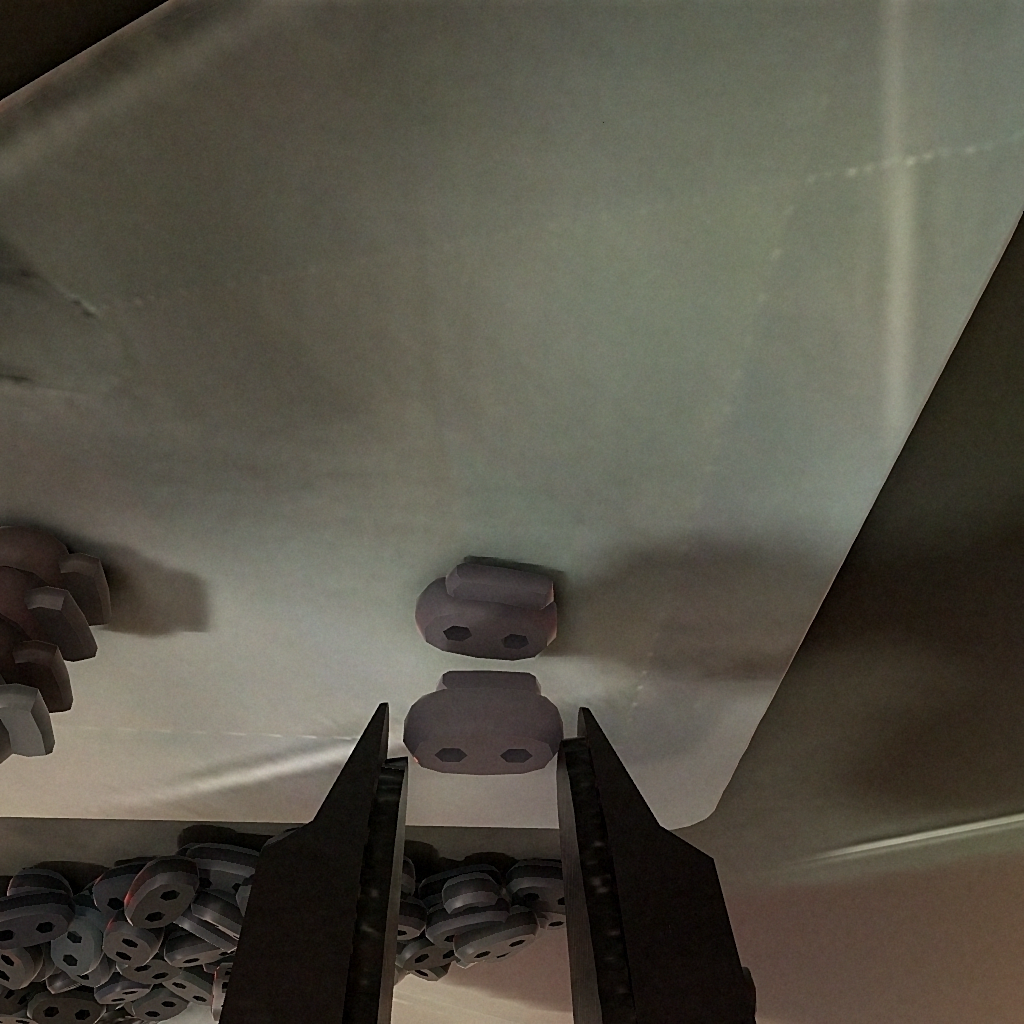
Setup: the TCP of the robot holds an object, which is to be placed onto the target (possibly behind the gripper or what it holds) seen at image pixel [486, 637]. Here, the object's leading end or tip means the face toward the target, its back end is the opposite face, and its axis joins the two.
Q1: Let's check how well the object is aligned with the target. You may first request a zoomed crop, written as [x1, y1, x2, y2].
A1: [340, 560, 570, 790]
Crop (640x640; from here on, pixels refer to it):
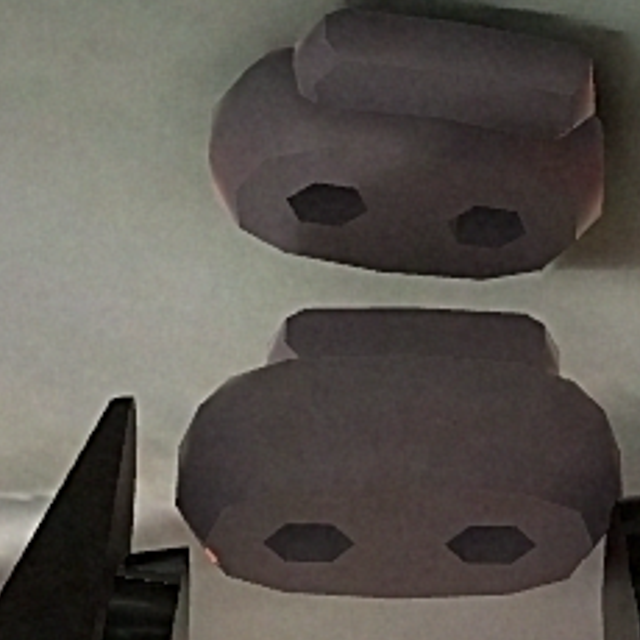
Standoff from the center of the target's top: 13.4 mm
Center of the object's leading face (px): [400, 415]
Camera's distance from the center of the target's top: 15.3 cm
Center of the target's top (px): [407, 215]
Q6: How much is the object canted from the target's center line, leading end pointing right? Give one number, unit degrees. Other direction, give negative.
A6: -1
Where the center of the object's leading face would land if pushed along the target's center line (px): [404, 195]
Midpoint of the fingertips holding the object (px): [400, 427]
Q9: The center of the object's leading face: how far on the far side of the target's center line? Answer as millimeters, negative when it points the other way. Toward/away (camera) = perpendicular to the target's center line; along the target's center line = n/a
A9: -2.0
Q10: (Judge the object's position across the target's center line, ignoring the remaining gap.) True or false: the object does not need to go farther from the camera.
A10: False
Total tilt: 1°
